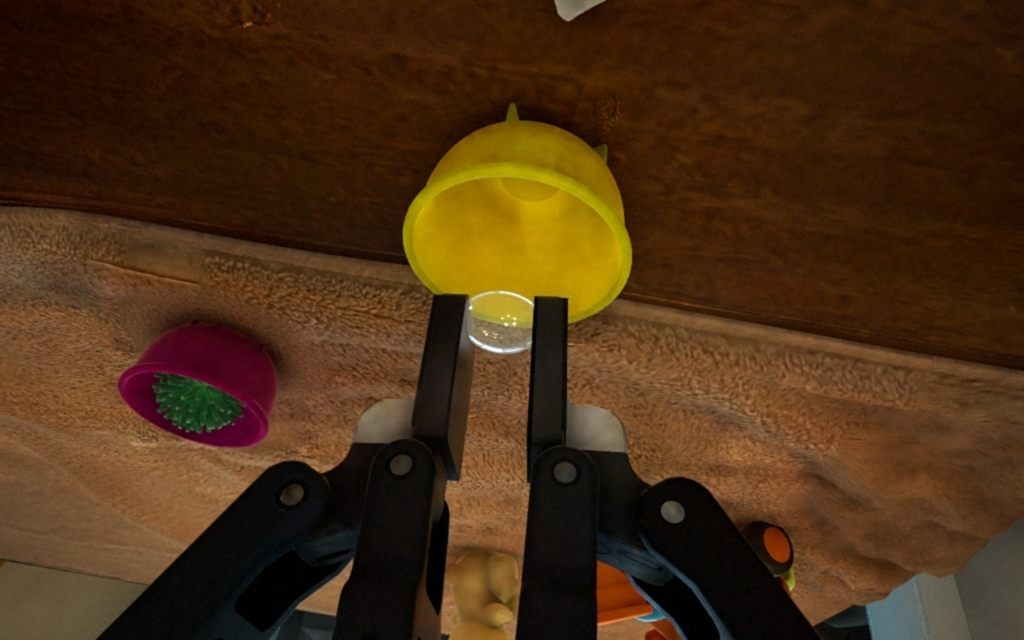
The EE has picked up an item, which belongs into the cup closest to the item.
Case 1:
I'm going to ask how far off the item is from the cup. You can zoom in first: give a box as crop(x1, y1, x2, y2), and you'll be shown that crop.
crop(270, 50, 670, 450)
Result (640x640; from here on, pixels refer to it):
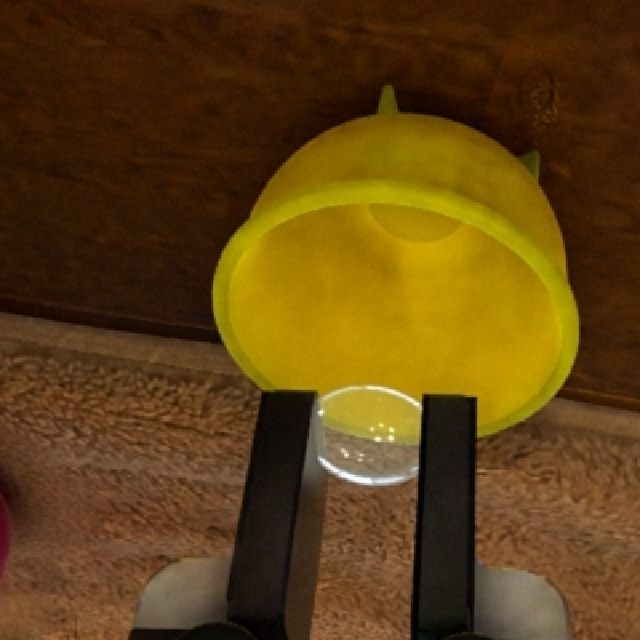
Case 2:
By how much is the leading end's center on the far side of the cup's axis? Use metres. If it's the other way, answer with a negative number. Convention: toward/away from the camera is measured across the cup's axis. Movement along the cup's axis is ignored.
-0.0049
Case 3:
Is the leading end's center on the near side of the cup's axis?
Yes
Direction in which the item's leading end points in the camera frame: [0.06, -0.77, 0.64]
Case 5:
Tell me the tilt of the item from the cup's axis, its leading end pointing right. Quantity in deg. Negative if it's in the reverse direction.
-4
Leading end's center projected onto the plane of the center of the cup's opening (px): [393, 315]
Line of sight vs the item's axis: 50 degrees
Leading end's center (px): [372, 421]
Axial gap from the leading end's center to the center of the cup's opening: 0.0215 m
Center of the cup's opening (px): [391, 336]
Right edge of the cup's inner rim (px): [556, 367]
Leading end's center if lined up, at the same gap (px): [372, 440]
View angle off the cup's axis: 48 degrees
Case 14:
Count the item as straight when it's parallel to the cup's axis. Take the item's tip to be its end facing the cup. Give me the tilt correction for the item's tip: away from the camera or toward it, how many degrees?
Toward the camera, 3°
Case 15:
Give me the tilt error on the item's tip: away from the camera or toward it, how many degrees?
Away from the camera, 3°
